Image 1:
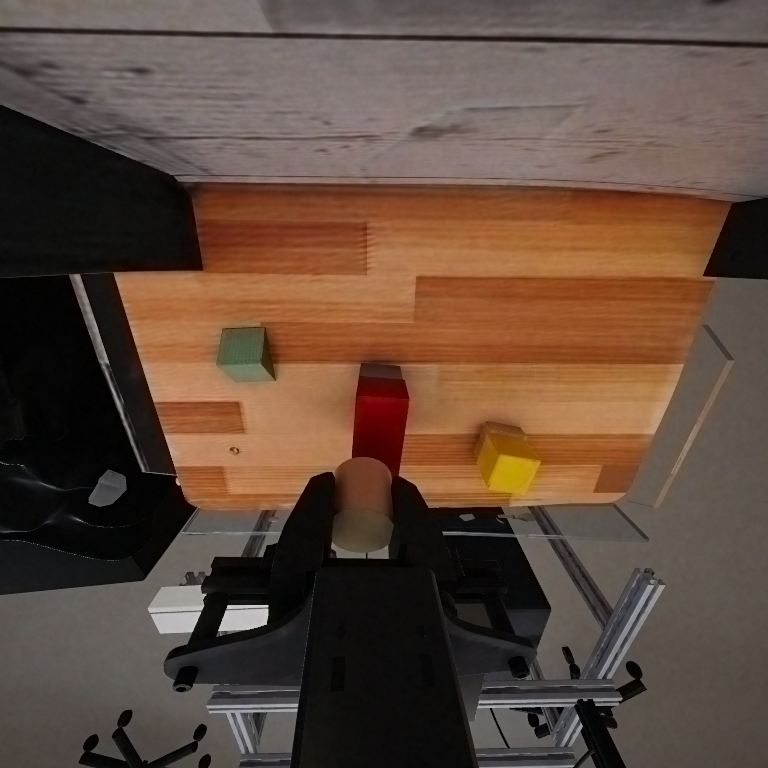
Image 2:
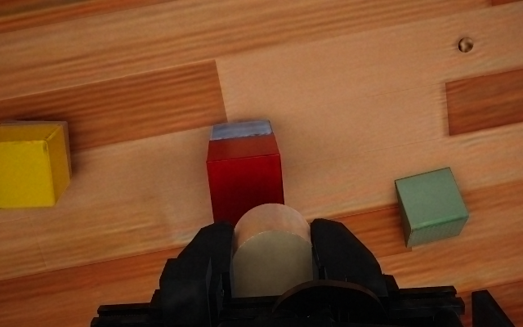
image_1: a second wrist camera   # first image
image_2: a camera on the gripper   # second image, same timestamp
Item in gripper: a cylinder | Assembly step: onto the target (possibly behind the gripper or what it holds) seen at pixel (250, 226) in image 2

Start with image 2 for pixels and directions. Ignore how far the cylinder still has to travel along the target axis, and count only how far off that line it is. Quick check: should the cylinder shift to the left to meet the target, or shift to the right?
It should shift to the left.
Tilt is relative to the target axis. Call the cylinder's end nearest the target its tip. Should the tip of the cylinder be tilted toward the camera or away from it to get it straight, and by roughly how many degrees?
Toward the camera, 5°
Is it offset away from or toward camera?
Toward
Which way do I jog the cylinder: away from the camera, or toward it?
away
